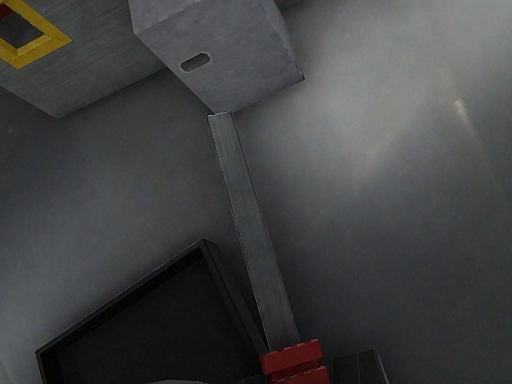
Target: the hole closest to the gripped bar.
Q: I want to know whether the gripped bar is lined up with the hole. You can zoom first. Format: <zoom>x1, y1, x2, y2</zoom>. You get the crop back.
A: <zoom>90, 30, 300, 240</zoom>
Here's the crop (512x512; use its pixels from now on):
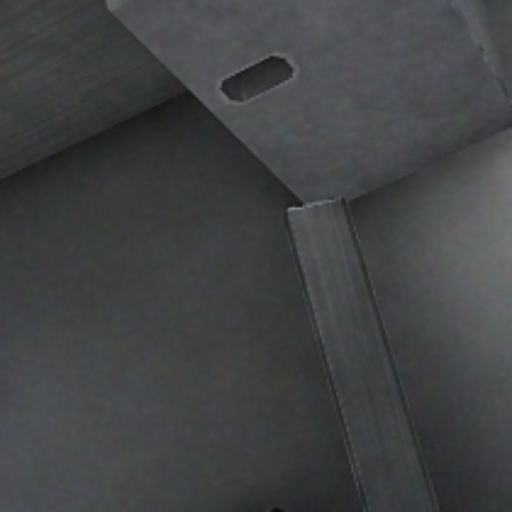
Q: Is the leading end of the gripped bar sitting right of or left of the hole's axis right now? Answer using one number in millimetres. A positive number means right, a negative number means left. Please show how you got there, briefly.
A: Leading end at (313, 206), hole at (257, 79)
Gap along the axis ≈ 23.9 mm
Pushed straight in, it lands at (283, 84)
Its miss has a component of 24.4 px right
Scale that way ≈ 6.3 px/mm
Offset = 24.4 / 6.3 = 3.9 mm
=> 3.9
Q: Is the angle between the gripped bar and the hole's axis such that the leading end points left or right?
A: left
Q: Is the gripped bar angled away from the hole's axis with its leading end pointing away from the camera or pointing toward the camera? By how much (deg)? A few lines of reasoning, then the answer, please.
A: Leading end at (313, 206)
30 mm back along its center line: (365, 386)
If it were straight, that would be at (356, 378)
The difference has a component of 11.1 px away from the camera
At about 3.04 px/mm, that's 11.1 / 3.04 = 3.7 mm
Its tail end leans asin(3.7 / 30) = 7° that way, so its leading end points toward the camera
=> toward, 7°
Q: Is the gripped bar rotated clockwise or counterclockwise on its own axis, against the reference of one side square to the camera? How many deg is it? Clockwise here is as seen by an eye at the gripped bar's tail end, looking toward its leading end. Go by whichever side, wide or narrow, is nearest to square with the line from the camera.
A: clockwise, 6°
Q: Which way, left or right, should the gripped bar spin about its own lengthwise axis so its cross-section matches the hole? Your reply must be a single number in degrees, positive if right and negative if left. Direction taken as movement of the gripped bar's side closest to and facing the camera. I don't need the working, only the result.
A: -23
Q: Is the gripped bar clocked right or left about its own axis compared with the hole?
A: right
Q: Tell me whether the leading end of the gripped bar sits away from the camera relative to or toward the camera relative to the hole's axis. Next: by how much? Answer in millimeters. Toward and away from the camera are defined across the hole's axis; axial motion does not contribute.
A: away, 2.5 mm
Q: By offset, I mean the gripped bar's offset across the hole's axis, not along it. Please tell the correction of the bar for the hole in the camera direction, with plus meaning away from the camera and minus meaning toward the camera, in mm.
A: -2.5 mm
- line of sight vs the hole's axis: 50°
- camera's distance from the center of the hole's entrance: 20.5 cm
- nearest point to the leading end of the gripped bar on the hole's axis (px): (286, 202)
